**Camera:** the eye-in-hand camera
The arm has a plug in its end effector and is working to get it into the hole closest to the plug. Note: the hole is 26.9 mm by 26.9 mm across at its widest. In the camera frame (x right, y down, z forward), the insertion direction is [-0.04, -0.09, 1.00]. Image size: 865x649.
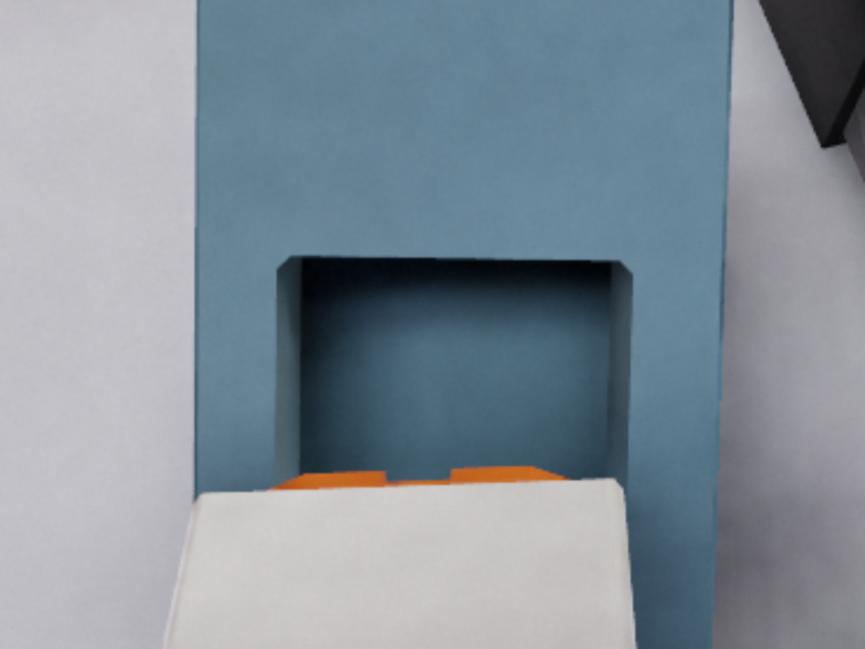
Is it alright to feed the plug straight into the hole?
Not yet. Swing the plug's back end 26° towards the camera, pivoting on its leading end. Roll it 4° clockwise, as seen from its back end. Move the plug 1.4 mm right and 3.7 mm towards the camera. Then push it straight in.
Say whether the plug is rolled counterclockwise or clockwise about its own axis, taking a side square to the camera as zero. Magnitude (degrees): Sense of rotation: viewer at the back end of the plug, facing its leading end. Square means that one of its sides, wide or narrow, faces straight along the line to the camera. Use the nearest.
counterclockwise, 6°
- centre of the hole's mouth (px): (452, 432)
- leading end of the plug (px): (426, 550)
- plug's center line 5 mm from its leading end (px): (423, 607)
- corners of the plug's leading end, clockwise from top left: (252, 468), (583, 456), (588, 626), (279, 637)
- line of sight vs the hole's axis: 17°
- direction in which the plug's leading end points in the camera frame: [-0.02, -0.52, 0.86]
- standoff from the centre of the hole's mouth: 15.1 mm
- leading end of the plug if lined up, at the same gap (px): (450, 497)
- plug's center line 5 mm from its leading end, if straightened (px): (424, 577)
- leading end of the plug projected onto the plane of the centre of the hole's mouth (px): (431, 479)
